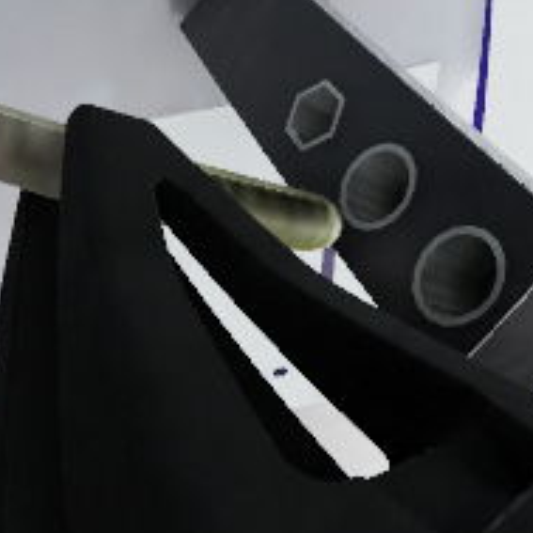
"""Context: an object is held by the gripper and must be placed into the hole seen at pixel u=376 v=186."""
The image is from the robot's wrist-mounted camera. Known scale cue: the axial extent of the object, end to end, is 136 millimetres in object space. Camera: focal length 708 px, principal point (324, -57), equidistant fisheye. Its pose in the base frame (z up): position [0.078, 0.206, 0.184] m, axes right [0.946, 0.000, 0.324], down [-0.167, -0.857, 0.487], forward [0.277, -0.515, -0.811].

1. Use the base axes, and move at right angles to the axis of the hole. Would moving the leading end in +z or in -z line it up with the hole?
-z
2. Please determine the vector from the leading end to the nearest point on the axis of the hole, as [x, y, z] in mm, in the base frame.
[7.8, 7.0, -4.3]
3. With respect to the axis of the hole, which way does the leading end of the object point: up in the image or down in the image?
Up
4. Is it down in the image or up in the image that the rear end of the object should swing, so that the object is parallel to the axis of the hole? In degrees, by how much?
7 deg up
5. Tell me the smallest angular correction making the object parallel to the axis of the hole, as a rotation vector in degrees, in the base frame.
[-6, -5, -4]
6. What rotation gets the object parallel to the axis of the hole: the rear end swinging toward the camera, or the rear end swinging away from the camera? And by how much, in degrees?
4 deg away
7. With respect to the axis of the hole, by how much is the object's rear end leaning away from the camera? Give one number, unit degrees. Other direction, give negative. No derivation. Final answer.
-4
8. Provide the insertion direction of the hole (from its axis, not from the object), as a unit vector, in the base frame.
[0.67, -0.75, 0.00]
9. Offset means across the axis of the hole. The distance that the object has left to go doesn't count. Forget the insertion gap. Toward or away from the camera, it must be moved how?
Toward the camera
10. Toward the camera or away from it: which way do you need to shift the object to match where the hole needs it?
Toward
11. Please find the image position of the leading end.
(327, 226)
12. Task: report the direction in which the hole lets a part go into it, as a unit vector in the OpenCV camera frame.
[0.63, 0.53, 0.57]
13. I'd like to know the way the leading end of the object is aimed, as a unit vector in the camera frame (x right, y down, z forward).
[0.63, 0.41, 0.66]
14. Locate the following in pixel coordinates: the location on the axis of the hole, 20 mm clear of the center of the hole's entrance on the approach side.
(311, 152)
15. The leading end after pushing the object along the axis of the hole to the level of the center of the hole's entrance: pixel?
(346, 233)
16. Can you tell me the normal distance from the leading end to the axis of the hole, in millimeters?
11.3
